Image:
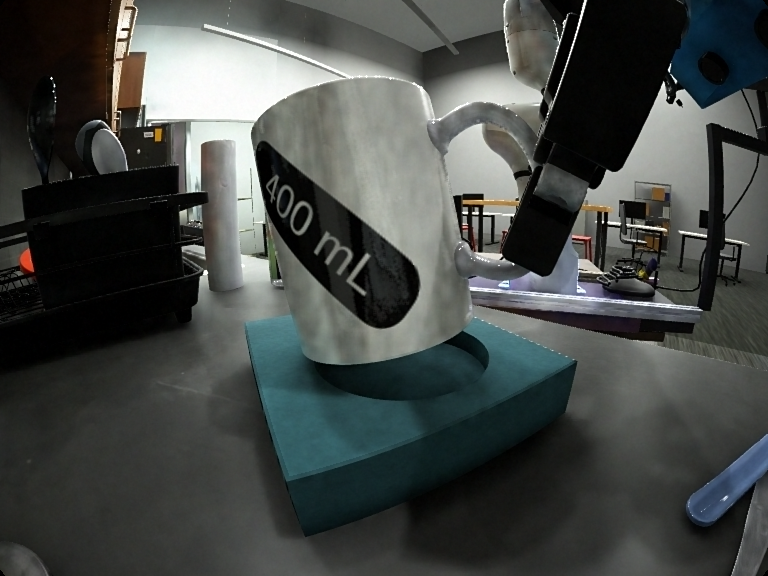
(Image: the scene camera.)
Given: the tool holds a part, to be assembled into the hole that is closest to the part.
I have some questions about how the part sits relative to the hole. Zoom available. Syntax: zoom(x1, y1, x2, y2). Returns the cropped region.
zoom(150, 30, 590, 470)
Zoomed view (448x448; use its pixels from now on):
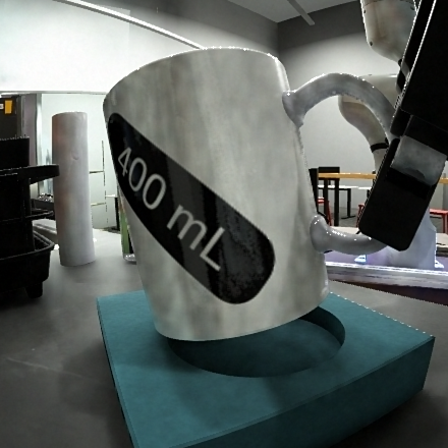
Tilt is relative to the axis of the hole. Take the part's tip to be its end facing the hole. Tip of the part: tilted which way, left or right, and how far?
11° to the right
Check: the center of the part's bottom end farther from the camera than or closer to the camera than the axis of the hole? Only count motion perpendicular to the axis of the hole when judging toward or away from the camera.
farther
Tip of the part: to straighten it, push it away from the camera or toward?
Away
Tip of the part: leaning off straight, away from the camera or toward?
Toward
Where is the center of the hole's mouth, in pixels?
(256, 327)
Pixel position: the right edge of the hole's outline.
(342, 324)
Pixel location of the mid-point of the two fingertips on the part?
(380, 237)
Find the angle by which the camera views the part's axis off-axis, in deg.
74
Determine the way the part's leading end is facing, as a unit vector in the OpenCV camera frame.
[0.21, 0.97, 0.15]
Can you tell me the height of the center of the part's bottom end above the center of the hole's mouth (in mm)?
11.4
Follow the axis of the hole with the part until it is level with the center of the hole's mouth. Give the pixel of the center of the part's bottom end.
(242, 325)
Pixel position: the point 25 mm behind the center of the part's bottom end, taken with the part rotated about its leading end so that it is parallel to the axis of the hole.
(240, 253)
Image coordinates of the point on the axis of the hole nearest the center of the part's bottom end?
(255, 305)
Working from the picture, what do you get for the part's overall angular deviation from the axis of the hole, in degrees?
12
